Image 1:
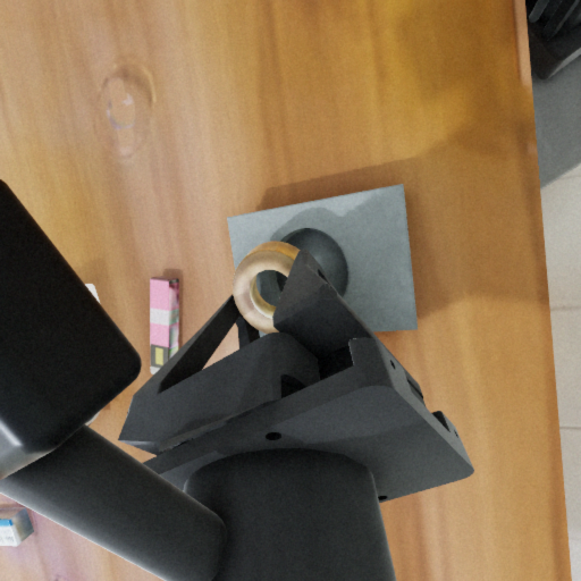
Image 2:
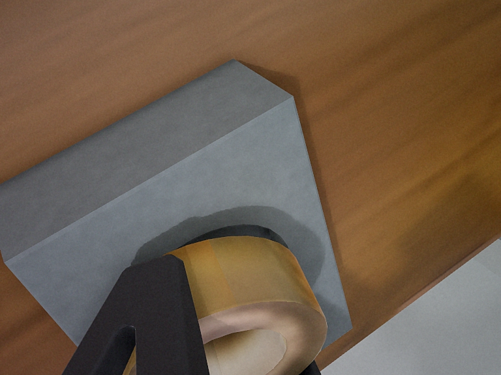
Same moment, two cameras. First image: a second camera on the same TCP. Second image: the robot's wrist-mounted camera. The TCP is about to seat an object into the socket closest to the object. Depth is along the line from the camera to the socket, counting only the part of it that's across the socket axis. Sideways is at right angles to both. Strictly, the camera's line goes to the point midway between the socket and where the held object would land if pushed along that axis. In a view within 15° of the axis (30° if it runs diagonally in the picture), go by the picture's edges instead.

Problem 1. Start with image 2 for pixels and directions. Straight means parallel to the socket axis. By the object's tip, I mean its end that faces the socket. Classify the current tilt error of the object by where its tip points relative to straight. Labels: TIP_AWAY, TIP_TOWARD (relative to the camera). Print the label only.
TIP_TOWARD

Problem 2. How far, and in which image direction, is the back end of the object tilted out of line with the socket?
15° to the left

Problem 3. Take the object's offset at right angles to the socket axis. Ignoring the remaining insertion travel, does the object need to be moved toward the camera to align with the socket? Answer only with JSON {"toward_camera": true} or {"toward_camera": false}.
{"toward_camera": false}

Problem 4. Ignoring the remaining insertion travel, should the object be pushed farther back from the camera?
Yes.

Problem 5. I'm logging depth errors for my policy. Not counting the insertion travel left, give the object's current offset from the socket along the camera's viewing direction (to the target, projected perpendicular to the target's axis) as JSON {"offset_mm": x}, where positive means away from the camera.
{"offset_mm": -14}

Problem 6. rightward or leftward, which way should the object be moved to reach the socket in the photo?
rightward

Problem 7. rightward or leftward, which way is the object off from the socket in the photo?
leftward

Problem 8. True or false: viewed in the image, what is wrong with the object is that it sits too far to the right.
False
